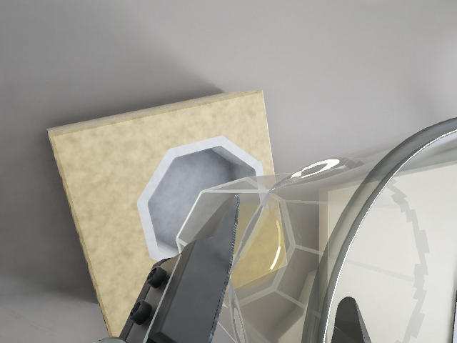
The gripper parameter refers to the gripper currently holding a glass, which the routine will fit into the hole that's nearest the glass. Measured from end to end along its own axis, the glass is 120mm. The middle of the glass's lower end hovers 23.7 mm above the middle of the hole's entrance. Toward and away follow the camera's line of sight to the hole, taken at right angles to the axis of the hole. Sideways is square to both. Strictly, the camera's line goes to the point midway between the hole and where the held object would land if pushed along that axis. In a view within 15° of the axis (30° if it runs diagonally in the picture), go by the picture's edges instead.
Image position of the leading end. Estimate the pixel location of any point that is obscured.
[237, 241]
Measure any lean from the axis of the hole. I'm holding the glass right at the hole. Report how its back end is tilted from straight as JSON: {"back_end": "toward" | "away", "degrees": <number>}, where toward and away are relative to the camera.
{"back_end": "toward", "degrees": 9}
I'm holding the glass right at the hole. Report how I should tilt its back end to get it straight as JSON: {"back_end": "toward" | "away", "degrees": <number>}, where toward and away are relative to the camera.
{"back_end": "away", "degrees": 9}
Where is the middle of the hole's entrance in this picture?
[209, 208]
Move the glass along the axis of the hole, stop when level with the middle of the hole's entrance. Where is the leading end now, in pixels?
[216, 227]
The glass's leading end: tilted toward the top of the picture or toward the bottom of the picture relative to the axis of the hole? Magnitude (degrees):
down, 6 deg
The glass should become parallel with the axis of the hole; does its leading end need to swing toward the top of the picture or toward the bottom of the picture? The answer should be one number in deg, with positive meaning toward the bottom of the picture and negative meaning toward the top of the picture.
-6
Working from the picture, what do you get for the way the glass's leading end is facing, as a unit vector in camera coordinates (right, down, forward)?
[-0.40, 0.01, 0.92]
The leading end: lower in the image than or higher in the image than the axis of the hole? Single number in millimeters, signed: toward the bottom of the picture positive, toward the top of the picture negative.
6.7
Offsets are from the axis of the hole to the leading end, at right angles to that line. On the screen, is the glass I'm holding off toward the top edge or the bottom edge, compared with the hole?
bottom
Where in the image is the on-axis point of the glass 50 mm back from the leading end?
[295, 263]
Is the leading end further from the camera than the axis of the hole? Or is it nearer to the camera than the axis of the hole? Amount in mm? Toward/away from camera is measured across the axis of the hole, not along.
further, 10.6 mm
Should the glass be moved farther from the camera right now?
No
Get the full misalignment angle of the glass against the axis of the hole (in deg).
11 deg
